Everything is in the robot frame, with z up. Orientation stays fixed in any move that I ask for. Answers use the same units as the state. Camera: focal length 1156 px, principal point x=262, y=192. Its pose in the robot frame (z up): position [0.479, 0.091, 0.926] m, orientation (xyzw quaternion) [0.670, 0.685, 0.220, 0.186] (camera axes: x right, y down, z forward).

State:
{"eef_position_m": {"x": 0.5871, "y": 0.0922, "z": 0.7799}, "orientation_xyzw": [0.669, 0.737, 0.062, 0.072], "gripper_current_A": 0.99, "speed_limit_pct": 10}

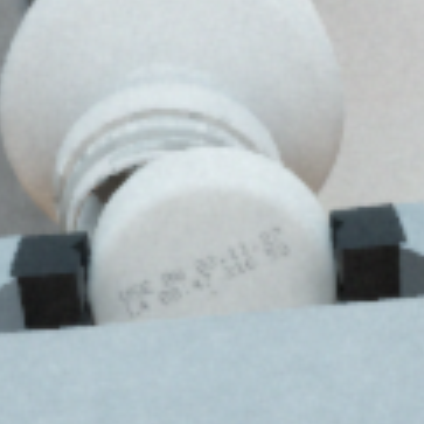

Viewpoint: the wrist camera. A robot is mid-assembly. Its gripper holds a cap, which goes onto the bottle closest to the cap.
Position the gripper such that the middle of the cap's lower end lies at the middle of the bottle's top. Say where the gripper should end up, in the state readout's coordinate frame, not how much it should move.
{"x": 0.5879, "y": 0.0846, "z": 0.7739}
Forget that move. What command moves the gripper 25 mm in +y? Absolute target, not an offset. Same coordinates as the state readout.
{"x": 0.5871, "y": 0.1172, "z": 0.7799}
